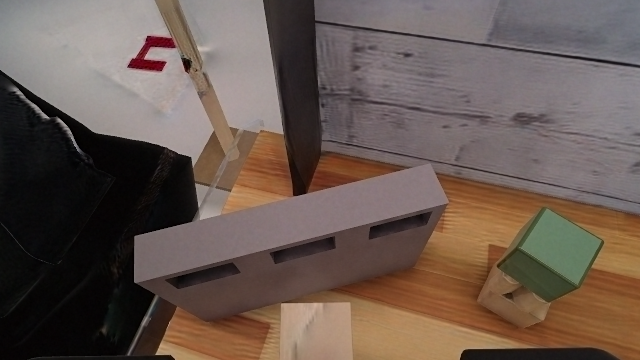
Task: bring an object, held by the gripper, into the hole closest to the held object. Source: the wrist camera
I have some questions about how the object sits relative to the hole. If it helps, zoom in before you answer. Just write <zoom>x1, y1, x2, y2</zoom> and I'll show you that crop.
<zoom>240, 170, 430, 360</zoom>
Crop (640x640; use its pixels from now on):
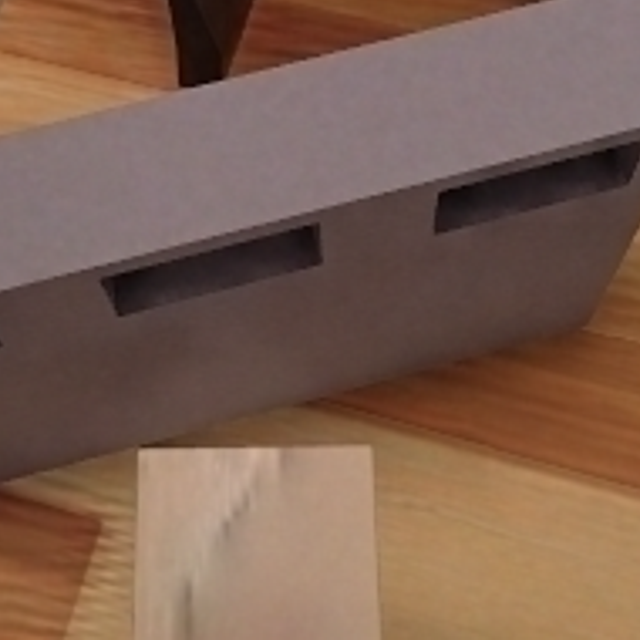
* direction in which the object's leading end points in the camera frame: [-0.01, -0.89, 0.45]
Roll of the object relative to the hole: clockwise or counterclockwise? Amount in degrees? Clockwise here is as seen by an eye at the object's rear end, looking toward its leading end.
2 degrees clockwise
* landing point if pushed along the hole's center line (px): [211, 262]
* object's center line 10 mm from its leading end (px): [257, 538]
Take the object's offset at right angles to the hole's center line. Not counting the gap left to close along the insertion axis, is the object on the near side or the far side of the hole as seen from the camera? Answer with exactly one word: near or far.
near
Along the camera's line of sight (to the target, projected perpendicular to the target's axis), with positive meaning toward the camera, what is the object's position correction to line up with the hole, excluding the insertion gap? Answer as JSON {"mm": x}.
{"mm": -3.8}
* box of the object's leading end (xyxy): [137, 443, 373, 463]
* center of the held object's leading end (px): [256, 453]
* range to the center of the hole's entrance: 17.8 cm
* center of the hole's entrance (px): [215, 271]
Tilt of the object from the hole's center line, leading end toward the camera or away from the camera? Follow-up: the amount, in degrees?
4 degrees toward
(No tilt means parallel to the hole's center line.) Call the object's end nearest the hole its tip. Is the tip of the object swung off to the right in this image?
Yes.
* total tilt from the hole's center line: 14 degrees
